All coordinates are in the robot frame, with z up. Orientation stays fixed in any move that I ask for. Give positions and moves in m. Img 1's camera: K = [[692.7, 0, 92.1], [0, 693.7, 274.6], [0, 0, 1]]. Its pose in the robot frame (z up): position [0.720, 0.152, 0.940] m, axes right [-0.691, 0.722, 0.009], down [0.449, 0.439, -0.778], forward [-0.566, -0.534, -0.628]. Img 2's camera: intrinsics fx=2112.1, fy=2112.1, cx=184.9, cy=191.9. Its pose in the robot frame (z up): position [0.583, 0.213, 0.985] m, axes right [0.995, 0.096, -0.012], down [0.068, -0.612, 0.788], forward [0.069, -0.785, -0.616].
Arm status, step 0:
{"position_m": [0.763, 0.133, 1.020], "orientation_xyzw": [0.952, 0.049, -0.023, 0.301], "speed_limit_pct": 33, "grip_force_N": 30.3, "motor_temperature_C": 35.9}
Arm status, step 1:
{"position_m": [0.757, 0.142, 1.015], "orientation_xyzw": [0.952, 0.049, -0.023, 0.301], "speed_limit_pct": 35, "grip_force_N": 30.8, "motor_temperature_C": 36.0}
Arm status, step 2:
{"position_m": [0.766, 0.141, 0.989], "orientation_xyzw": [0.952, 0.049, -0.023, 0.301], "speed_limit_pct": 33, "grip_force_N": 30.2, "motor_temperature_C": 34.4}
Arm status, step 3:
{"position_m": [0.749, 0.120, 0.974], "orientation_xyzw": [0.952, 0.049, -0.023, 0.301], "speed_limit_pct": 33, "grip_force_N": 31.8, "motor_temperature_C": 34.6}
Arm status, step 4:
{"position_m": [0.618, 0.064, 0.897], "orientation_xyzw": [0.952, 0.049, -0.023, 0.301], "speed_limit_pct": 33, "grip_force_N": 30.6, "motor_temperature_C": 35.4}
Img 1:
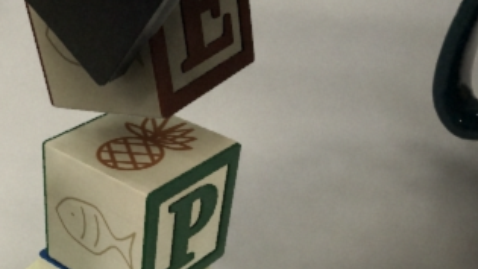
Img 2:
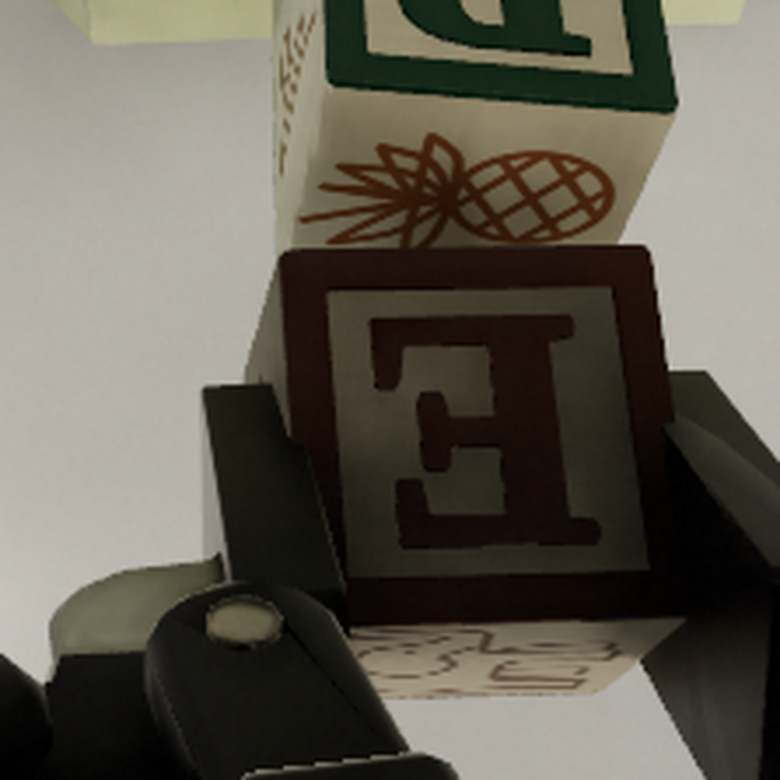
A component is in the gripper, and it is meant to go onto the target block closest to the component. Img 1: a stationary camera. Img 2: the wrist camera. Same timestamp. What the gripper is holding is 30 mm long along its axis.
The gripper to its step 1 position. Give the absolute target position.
[0.757, 0.142, 1.015]

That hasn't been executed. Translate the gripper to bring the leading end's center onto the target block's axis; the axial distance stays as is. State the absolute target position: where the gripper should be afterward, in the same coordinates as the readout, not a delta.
[0.622, 0.065, 0.897]

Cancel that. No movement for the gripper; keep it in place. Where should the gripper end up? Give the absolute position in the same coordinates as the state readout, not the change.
[0.618, 0.064, 0.897]
